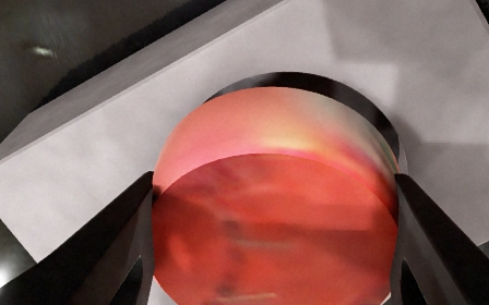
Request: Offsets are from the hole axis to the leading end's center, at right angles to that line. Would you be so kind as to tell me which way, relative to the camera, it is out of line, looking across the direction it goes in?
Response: Toward the camera
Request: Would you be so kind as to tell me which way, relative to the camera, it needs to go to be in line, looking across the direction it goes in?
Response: Away from the camera
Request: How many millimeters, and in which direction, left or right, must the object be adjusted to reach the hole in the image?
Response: 2 mm, right
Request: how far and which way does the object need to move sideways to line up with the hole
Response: 2 mm right
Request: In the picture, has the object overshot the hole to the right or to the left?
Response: It has overshot to the left.
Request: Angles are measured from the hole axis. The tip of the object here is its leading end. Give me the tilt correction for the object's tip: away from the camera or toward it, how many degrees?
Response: Away from the camera, 8°
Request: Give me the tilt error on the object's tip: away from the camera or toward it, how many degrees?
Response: Toward the camera, 8°
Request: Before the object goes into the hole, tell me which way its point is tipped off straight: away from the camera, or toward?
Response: Toward
